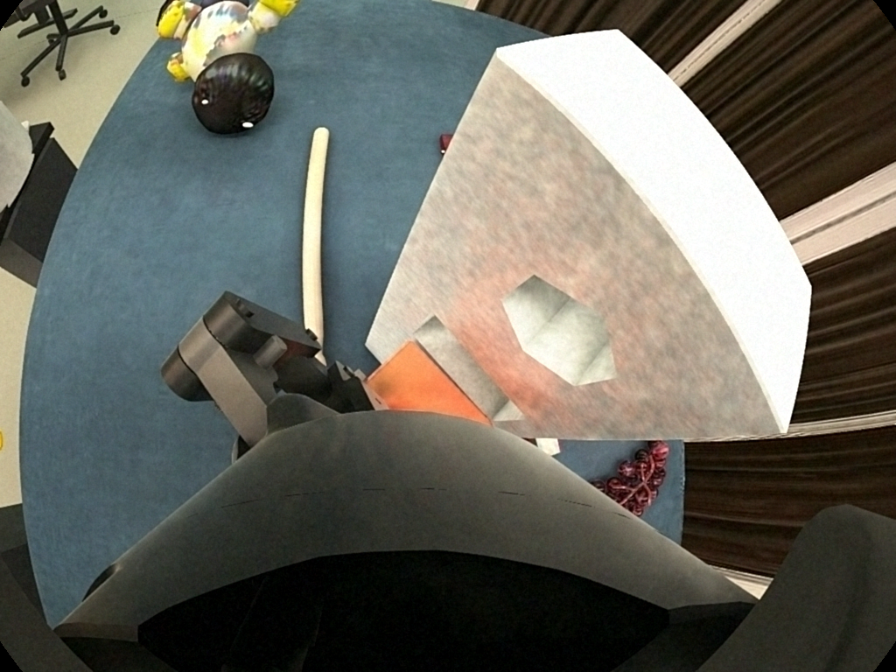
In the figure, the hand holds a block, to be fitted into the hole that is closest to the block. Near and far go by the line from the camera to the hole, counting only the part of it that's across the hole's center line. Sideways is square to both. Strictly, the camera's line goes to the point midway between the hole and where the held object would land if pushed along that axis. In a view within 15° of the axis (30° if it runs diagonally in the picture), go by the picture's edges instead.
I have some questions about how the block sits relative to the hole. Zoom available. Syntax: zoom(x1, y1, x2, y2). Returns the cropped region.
zoom(340, 290, 570, 520)
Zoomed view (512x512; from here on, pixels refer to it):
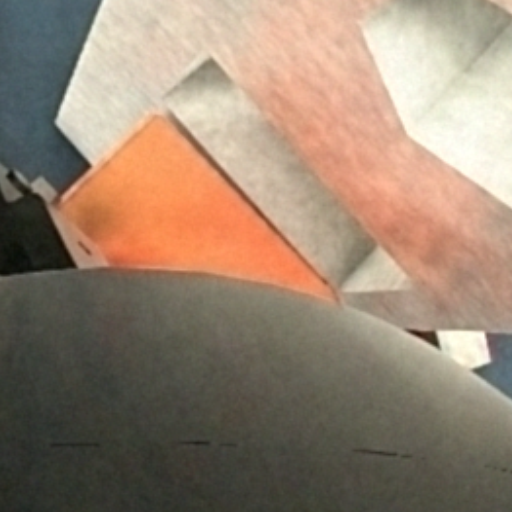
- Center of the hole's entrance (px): (278, 186)
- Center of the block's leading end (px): (252, 210)
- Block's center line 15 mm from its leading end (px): (200, 259)
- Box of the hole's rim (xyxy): [160, 48, 419, 292]
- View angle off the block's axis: 87°
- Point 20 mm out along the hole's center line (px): (210, 252)
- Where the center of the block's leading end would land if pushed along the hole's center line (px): (272, 190)

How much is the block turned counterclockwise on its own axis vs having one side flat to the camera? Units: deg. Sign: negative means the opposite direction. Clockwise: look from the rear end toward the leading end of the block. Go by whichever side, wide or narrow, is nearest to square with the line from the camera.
-11

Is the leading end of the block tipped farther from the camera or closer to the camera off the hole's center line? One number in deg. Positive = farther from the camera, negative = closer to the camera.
-14

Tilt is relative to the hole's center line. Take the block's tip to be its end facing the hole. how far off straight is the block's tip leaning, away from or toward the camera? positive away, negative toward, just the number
-14°

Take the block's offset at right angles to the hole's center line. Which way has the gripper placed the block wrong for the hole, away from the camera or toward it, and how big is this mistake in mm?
Away from the camera, 4.6 mm.

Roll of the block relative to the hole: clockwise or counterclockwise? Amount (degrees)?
Clockwise, 3°
